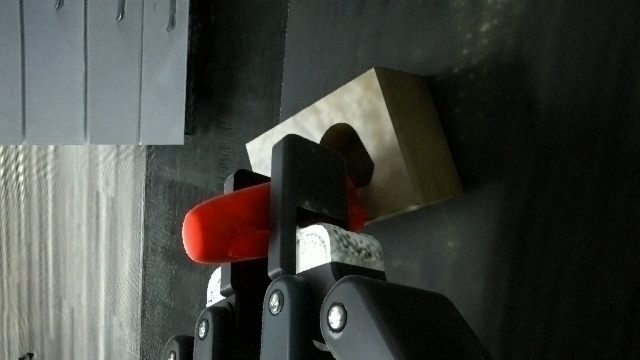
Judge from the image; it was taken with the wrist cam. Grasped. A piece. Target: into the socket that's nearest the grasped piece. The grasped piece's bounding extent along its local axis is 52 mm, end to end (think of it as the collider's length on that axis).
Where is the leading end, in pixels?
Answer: (342, 206)

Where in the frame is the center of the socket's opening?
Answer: (342, 161)

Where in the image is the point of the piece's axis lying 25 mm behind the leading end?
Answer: (279, 219)

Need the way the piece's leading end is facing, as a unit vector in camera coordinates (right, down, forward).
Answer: [0.72, -0.11, 0.69]

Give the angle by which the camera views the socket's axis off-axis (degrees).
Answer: 38

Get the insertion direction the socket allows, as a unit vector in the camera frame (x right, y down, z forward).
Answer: [0.66, -0.07, 0.75]

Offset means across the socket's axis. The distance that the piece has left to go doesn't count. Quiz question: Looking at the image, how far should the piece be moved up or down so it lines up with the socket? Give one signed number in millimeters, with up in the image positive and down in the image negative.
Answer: +14 mm

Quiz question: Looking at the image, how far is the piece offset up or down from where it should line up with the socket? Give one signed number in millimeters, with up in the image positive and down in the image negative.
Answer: -14 mm

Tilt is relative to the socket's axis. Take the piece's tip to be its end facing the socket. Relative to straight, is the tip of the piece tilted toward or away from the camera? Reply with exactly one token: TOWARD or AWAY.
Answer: TOWARD

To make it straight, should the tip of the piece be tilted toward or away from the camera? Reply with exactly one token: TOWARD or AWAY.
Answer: AWAY

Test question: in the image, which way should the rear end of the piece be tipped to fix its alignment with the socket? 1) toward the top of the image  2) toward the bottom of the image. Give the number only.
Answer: 1
